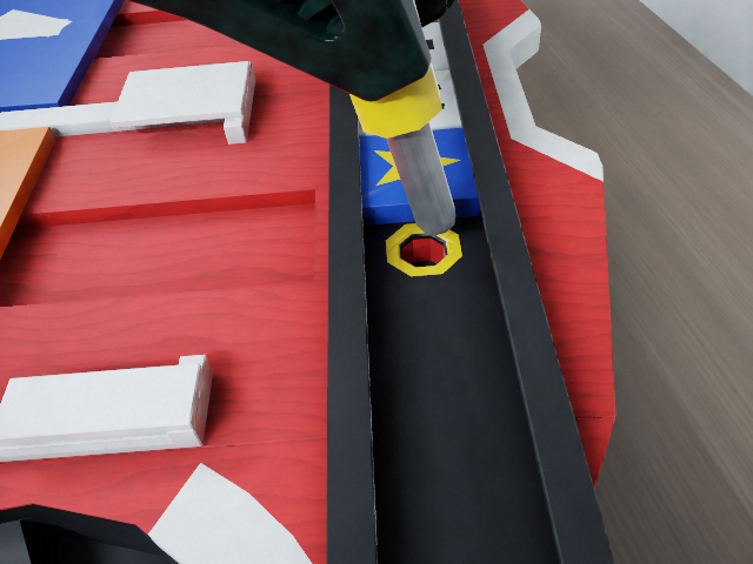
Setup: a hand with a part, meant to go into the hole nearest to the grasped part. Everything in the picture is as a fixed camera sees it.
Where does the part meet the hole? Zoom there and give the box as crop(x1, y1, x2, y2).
crop(310, 110, 530, 330)
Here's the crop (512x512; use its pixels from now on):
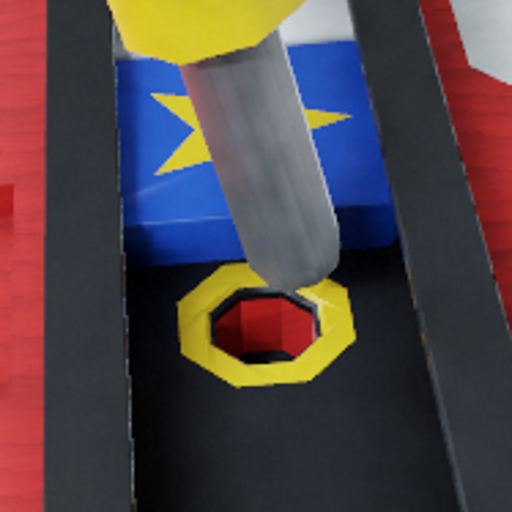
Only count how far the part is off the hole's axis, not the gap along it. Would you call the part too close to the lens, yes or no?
Yes
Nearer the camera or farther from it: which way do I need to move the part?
Farther from it.
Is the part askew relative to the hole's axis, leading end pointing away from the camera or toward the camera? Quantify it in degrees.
toward, 3°
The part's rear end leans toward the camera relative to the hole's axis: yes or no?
no
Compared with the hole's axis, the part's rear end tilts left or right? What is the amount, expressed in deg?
left, 14°
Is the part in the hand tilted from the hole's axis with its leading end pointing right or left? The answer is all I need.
right
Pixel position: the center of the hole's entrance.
(264,320)
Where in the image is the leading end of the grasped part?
(301,267)
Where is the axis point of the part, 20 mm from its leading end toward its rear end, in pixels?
(247,102)
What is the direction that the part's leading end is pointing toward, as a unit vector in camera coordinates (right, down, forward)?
[0.30, 0.69, 0.66]
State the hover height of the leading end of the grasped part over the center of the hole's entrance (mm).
10.0 mm
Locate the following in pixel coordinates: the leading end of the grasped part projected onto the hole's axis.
(262,249)
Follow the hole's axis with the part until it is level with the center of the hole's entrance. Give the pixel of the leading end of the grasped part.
(301,338)
